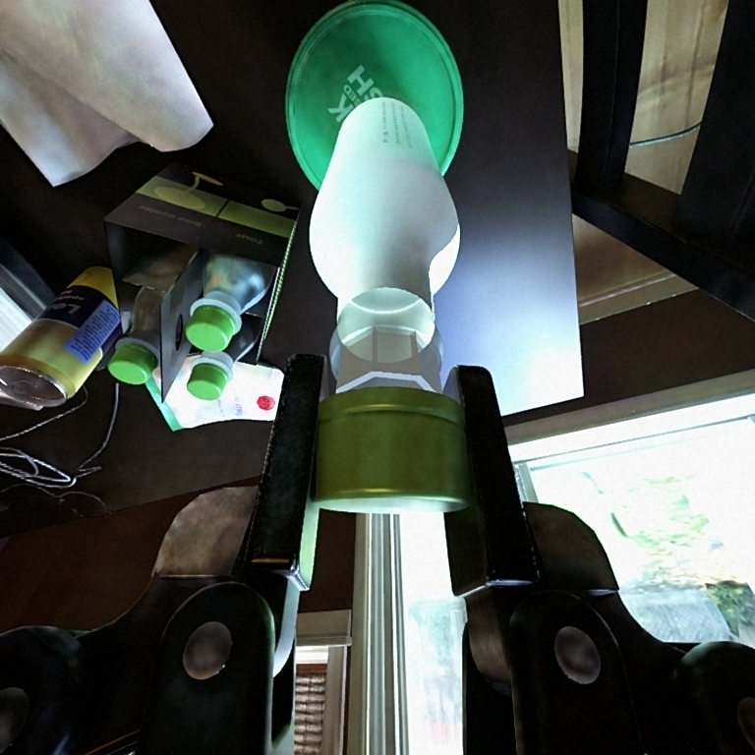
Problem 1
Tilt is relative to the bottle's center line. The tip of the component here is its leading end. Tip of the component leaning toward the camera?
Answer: Yes

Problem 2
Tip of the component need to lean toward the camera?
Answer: No

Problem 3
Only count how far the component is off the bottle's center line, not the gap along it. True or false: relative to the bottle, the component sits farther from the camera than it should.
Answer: False

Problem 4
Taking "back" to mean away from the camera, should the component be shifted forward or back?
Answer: back
